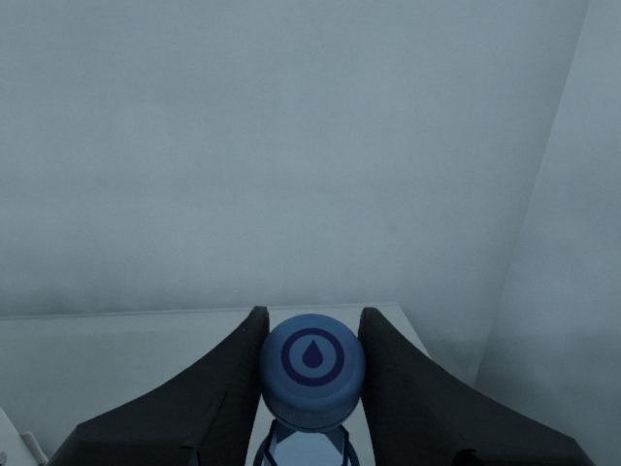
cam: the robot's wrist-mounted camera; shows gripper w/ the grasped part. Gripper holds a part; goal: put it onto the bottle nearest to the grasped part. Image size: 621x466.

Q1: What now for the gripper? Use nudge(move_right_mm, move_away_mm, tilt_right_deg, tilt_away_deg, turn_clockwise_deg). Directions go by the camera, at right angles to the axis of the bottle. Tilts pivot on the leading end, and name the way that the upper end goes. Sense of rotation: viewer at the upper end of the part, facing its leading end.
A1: nudge(-0.3, -12.2, -1, 16, 0)
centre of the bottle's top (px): (307, 441)
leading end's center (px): (311, 378)
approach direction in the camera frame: [-0.03, 0.92, 0.39]
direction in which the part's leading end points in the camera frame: [-0.03, 0.78, 0.63]
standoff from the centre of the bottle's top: 11.8 mm
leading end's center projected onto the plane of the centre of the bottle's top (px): (309, 405)
